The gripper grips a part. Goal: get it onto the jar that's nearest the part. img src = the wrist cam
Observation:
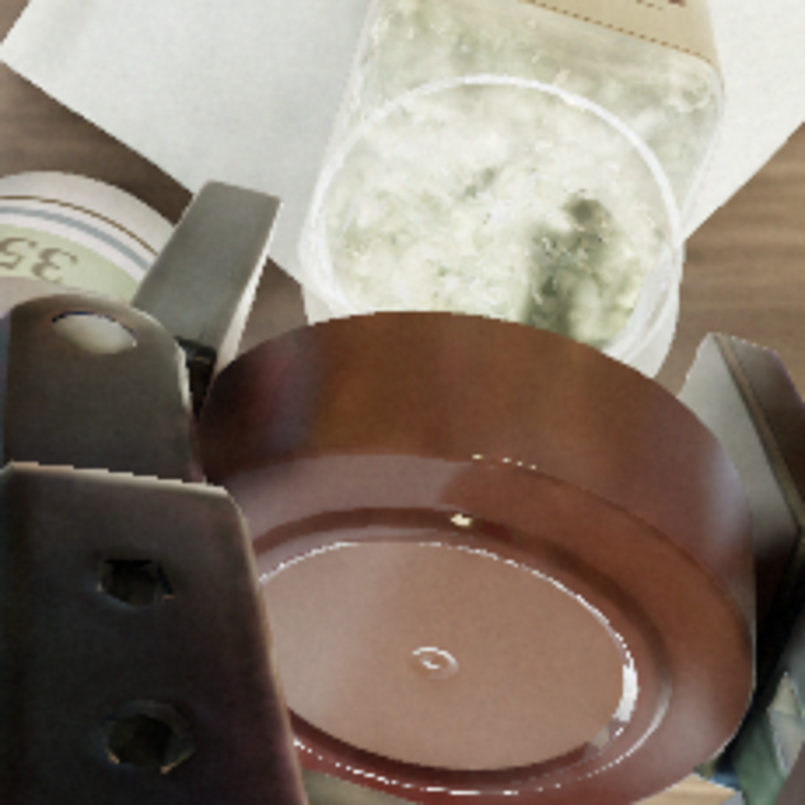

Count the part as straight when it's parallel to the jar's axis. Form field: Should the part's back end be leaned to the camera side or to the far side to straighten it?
The back end should be leaned 10° to the camera side.

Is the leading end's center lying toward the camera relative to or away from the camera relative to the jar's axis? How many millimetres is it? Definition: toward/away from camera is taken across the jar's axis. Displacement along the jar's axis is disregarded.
2.6 mm toward

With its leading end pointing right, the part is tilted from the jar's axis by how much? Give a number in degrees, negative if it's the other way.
+1

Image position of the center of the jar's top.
(487,299)

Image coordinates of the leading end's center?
(455,522)

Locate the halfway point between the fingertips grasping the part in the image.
(458,354)

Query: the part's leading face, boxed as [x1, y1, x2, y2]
[173, 309, 750, 691]

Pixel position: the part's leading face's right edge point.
(746,570)

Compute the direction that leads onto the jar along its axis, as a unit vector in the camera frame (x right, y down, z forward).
[0.11, -0.46, 0.88]

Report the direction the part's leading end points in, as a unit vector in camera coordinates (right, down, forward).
[0.14, -0.60, 0.79]

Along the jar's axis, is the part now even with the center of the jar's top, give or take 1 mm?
No

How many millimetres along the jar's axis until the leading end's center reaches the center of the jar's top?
36.1 mm

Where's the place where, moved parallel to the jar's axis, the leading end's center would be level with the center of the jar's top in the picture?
(489,277)
